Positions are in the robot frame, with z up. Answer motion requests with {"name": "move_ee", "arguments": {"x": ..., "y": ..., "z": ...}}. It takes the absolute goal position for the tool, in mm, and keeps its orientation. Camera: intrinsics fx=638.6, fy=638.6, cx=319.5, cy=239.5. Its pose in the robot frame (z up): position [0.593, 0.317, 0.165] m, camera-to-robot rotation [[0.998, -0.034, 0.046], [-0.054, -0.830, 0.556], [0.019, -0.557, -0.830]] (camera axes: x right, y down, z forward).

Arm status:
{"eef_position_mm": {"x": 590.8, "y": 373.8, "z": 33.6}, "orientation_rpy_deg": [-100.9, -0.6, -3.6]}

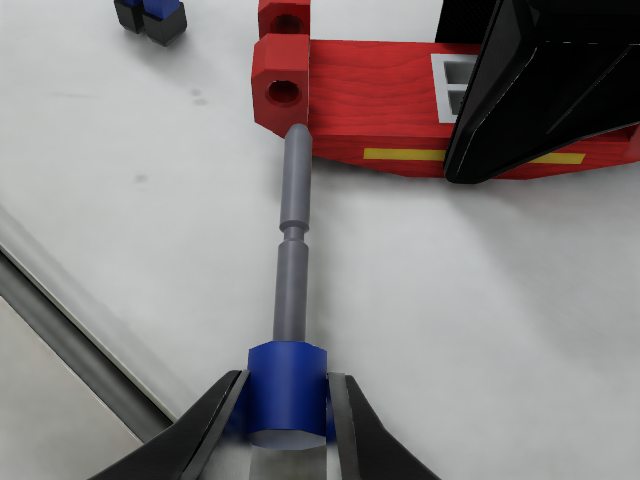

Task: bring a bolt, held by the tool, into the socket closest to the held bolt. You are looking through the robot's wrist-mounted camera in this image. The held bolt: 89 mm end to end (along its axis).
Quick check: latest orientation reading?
[-100.9, -0.6, -3.6]
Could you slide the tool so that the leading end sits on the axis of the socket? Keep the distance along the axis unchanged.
{"name": "move_ee", "arguments": {"x": 586.3, "y": 373.9, "z": 41.2}}
